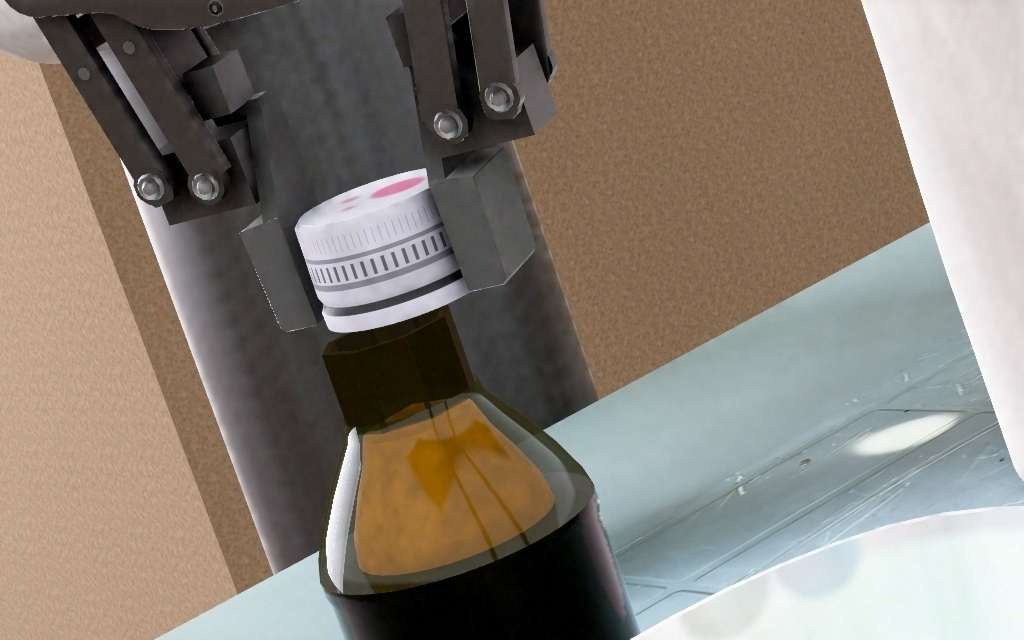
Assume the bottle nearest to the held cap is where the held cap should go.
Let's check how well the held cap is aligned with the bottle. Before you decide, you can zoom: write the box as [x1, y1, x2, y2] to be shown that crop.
[170, 60, 550, 440]
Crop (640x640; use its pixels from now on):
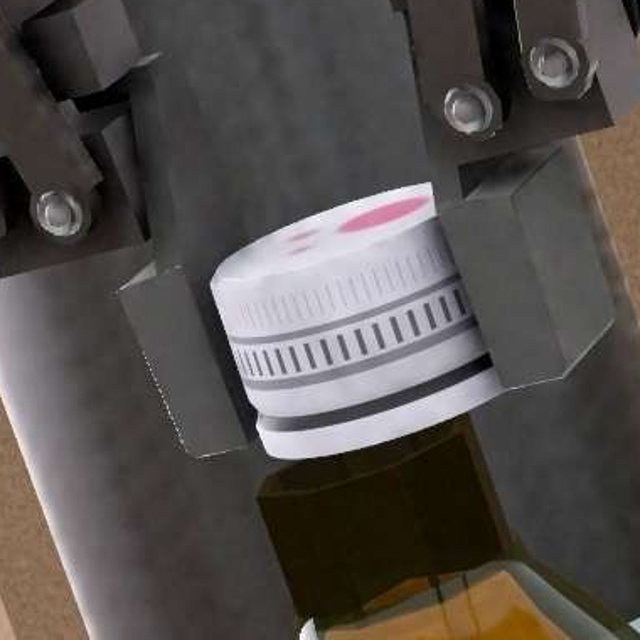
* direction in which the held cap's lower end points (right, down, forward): [0.31, 0.92, 0.23]
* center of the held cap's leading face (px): (403, 401)

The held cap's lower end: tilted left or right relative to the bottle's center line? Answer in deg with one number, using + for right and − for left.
0
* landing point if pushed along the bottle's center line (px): (419, 448)
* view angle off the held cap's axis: 78°
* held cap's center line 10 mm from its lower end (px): (370, 308)
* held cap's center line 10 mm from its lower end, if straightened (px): (370, 308)
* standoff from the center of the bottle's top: 5.0 mm
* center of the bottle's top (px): (362, 454)
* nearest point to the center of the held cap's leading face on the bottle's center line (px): (346, 409)

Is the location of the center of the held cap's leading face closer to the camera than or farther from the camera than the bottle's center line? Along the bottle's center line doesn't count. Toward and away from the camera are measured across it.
closer

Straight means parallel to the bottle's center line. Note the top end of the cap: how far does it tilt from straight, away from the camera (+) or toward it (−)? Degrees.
-2°
